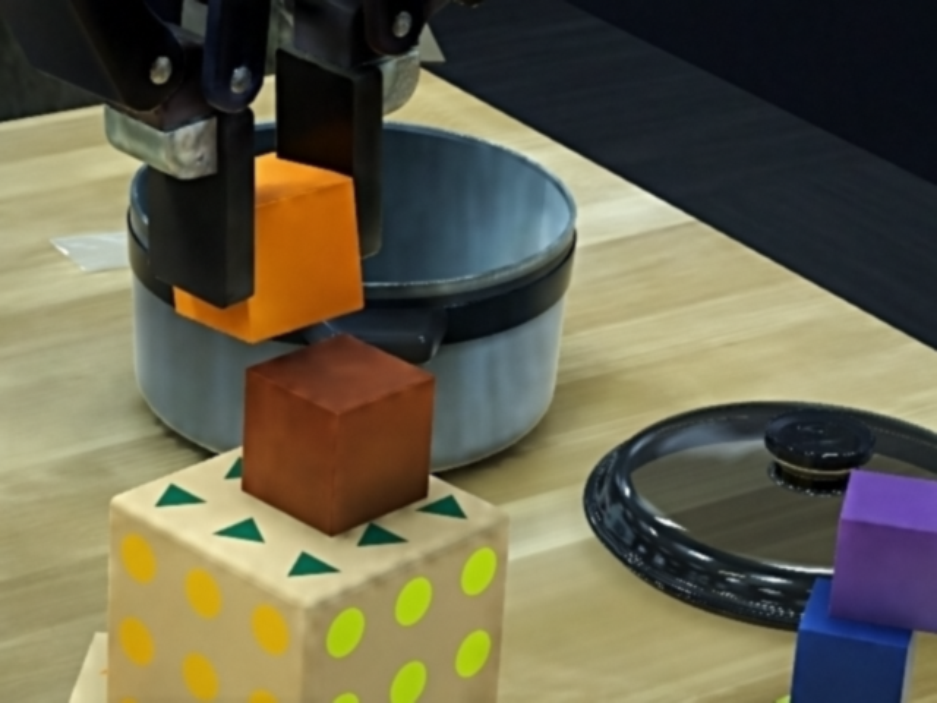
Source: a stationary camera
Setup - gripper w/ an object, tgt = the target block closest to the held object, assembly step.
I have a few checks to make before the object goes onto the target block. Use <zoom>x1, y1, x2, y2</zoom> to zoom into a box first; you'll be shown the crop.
<zoom>0, 70, 550, 620</zoom>
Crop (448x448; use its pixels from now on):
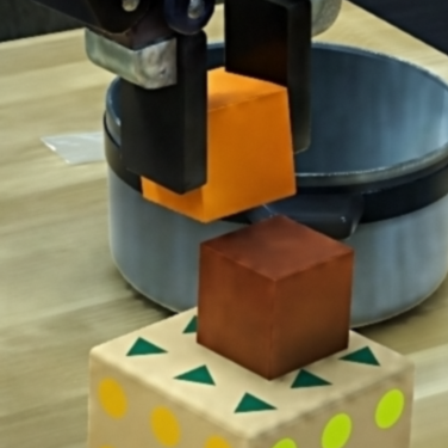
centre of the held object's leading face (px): [219, 196]
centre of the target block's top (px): [277, 245]
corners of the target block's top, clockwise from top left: [198, 242], [279, 212], [356, 248], [274, 279]
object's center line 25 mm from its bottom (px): [209, 91]
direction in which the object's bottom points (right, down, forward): [0.07, 0.94, 0.34]
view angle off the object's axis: 71°
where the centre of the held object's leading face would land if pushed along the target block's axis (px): [218, 229]
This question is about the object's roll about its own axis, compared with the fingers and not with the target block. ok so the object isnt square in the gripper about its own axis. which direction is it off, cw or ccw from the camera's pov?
cw
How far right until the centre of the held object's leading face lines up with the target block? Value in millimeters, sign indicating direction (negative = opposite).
13.5
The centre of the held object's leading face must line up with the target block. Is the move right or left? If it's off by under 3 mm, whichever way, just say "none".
right
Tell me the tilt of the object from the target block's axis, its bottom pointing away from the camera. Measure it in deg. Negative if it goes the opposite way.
-5
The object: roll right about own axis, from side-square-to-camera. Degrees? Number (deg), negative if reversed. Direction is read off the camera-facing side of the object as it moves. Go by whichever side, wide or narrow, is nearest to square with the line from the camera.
33
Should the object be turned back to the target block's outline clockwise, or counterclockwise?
counterclockwise
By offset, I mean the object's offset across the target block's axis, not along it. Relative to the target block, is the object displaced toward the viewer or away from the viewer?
Away from the viewer
